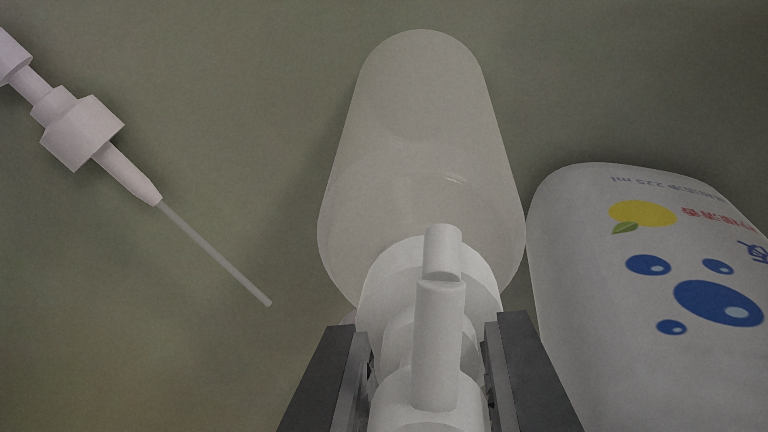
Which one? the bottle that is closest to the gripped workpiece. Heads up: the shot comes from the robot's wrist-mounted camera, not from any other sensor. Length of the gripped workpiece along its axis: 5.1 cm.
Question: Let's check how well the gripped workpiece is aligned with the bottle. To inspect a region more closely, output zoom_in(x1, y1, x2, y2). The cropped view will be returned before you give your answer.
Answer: zoom_in(200, 72, 560, 432)
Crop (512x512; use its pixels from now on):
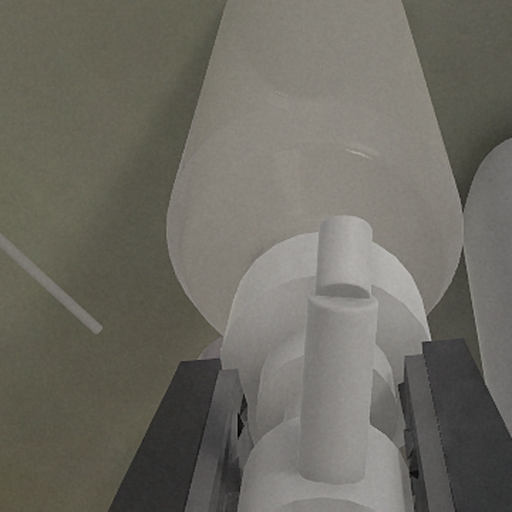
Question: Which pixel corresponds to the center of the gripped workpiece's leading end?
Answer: (327, 321)
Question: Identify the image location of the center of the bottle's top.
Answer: (313, 282)
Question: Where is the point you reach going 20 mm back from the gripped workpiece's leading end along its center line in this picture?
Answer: (327, 390)
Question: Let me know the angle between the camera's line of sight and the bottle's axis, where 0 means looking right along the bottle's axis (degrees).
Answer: 32
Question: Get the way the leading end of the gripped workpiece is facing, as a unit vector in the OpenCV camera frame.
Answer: [0.06, -0.26, 0.96]
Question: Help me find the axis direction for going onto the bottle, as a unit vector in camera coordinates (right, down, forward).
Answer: [0.05, -0.47, 0.88]
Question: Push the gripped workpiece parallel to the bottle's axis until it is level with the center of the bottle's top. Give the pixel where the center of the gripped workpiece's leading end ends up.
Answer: (326, 272)
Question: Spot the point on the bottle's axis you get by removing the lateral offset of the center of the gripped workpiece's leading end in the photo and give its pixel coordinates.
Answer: (314, 332)
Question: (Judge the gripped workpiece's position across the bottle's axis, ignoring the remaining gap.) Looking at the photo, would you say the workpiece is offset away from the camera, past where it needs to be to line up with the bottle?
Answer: No
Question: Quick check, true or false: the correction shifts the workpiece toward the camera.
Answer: False
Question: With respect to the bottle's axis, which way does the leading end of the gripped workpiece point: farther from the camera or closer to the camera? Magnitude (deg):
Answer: 13 degrees farther
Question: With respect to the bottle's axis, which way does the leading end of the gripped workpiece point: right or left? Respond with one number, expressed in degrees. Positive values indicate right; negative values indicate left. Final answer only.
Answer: 0
